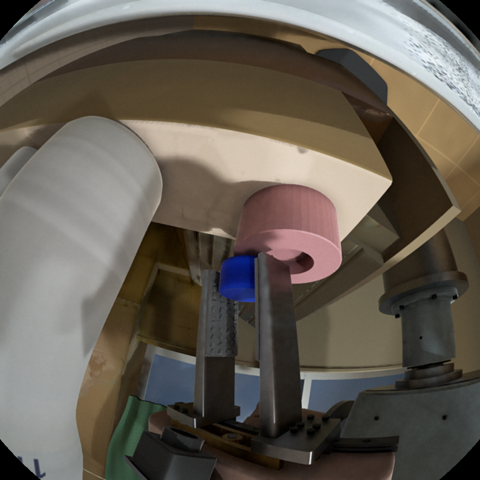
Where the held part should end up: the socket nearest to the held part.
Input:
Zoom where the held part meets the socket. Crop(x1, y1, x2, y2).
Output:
crop(150, 150, 370, 370)
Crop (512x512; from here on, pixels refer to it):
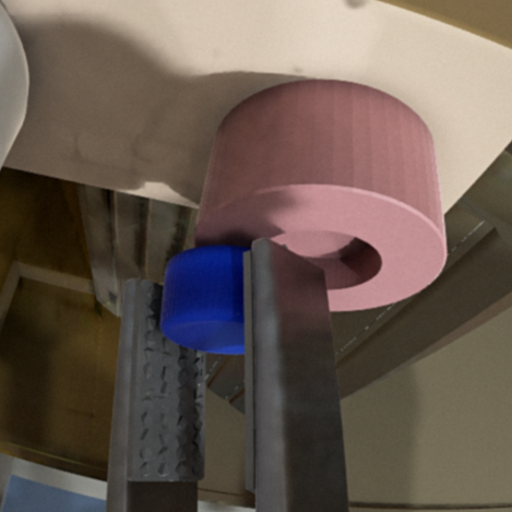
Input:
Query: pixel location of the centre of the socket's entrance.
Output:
(318, 263)
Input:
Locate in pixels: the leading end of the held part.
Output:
(228, 274)
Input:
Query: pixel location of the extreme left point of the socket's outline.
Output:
(256, 256)
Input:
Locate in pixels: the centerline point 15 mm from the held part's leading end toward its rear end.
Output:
(224, 330)
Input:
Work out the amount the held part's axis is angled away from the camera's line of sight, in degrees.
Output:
66°
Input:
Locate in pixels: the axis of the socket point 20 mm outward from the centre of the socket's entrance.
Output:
(312, 338)
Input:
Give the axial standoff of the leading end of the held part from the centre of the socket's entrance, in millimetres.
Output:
5.5 mm
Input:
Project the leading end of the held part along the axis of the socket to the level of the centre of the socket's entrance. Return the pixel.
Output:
(231, 255)
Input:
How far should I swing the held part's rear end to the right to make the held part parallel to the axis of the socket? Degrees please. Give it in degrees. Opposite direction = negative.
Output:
-6
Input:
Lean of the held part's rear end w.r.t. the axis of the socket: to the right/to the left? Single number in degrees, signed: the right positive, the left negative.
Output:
+6
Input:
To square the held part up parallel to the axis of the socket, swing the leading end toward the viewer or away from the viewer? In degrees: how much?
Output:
Away, 1°
